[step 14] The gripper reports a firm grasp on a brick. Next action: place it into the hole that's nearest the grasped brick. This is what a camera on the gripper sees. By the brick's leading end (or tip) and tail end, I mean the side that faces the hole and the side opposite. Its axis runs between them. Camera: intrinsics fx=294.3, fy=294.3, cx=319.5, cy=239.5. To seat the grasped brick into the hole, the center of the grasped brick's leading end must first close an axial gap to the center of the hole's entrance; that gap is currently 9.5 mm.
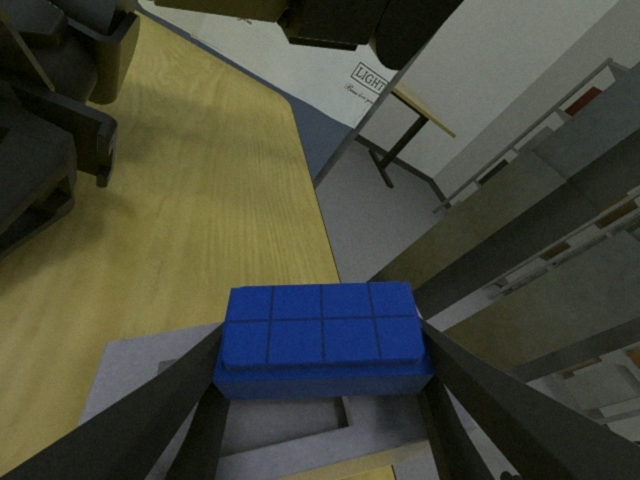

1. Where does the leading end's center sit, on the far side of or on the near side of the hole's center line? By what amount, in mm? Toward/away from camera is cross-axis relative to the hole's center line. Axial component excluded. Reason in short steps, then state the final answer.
Leading end at (322, 350), hole at (249, 391)
Gap along the axis ≈ 9.5 mm
Pushed straight in, it lands at (322, 361)
Its miss has a component of 7.2 px to the far side
Scale that way ≈ 2.64 px/mm
Offset = 7.2 / 2.64 = 2.7 mm
=> Far side, 2.7 mm
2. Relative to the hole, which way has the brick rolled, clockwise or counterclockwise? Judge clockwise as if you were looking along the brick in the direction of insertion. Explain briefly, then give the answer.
Across its leading end, its midline runs from (235, 352) to (408, 347)
Matched to the hole, that would run from (234, 368) to (403, 333)
So it's rolled about 10° clockwise
=> Clockwise
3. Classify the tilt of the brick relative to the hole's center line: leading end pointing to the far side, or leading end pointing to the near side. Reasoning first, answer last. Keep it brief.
Leading end at (322, 350)
20 mm back along its center line: (322, 324)
If it were straight, that would be at (321, 321)
The difference has a component of 3.7 px to the near side
At about 2.81 px/mm, that's 3.7 / 2.81 = 1.3 mm
Its tail end leans asin(1.3 / 20) = 4° that way, so its leading end points to the far side
=> Far side
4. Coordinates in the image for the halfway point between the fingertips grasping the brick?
(321, 330)
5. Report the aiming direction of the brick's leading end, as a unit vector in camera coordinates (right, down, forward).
[0.01, 0.68, 0.74]
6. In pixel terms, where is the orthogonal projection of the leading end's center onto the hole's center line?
(244, 380)
